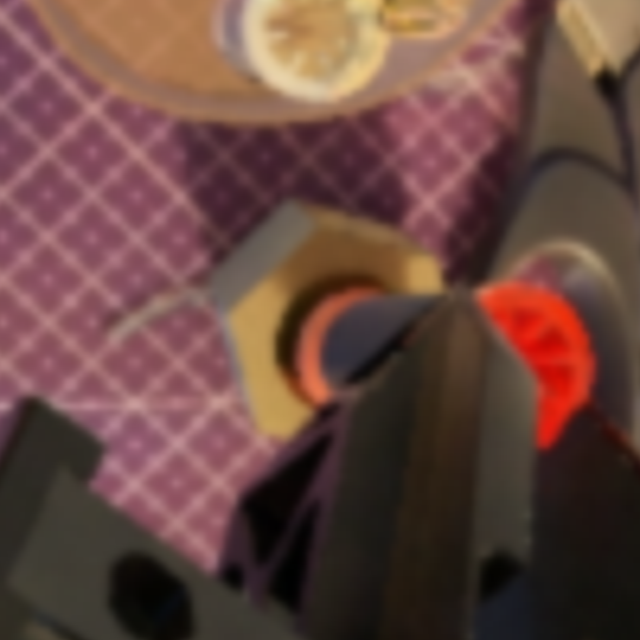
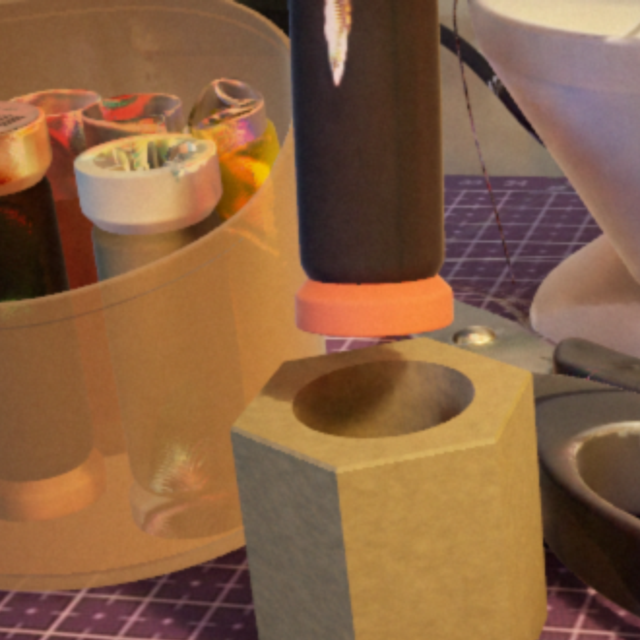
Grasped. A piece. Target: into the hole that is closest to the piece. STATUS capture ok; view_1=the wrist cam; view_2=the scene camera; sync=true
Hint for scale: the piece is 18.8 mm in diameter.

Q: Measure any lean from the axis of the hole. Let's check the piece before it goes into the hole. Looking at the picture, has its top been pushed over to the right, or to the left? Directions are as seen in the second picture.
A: Right

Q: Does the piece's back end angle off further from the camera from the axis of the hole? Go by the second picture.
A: Yes

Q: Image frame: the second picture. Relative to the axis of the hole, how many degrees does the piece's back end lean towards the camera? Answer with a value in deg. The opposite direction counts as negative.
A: -13.3

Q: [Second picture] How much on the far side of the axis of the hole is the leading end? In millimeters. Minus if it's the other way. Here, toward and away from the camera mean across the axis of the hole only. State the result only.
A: +0.4

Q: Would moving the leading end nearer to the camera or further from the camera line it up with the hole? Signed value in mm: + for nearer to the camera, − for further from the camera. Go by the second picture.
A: +0.4

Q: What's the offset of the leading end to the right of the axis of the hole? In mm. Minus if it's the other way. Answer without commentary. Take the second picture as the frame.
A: -0.2
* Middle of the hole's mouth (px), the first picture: [348, 345]
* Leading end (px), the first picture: [359, 355]
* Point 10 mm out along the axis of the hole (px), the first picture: [359, 359]
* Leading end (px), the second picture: [374, 324]
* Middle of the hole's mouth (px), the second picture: [383, 397]
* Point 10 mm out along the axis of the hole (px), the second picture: [375, 321]
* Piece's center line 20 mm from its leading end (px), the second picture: [368, 156]
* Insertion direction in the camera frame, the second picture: [0.06, 0.91, 0.42]
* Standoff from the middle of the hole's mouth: 9.5 mm
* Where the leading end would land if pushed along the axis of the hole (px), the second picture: [382, 396]
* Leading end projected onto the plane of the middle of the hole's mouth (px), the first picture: [348, 342]
